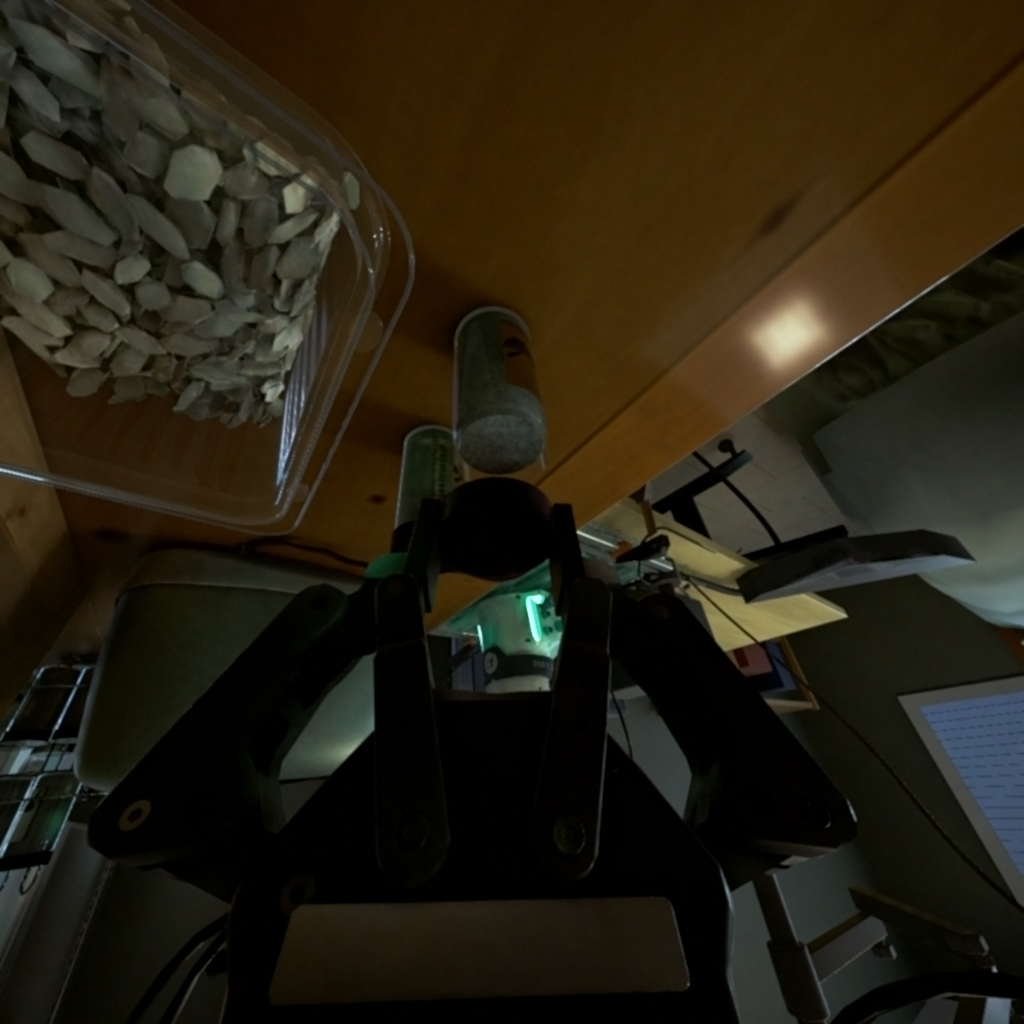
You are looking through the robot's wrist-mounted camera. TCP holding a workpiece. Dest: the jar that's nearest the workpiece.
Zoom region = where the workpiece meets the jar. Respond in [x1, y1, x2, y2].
[350, 370, 590, 610]
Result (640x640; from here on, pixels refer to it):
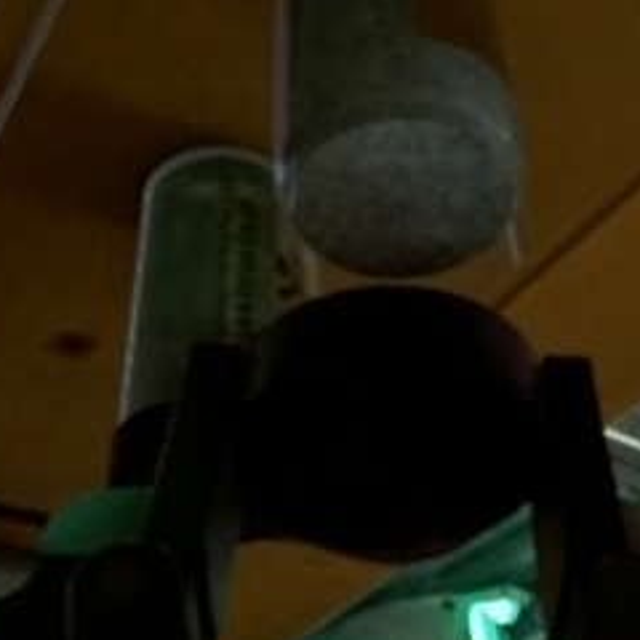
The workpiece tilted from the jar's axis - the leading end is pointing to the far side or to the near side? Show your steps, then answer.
If it were straight, the workpiece would be seen about 56° from end-on
It's seen about 50° from end-on
Its back end leans 56 - 50 = 6° to the near side, so its leading end points to the far side
Final answer: Far side
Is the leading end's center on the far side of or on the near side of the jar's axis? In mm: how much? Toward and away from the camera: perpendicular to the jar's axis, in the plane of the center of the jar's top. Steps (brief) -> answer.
Leading end at [387, 395], jar at [402, 206]
Gap along the axis ≈ 37.1 mm
Pushed straight on, it lands at [376, 208]
Its miss has a component of 0.3 px to the near side
Scale that way ≈ 4.34 px/mm
Offset = 0.3 / 4.34 = 0.1 mm
Final answer: Near side, 0.1 mm
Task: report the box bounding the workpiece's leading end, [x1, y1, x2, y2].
[229, 283, 542, 484]
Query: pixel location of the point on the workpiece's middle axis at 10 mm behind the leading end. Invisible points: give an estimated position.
[389, 451]
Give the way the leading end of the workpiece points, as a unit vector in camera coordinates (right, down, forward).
[-0.06, -0.76, 0.65]
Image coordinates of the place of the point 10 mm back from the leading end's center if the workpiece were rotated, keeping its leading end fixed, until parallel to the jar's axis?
[390, 455]
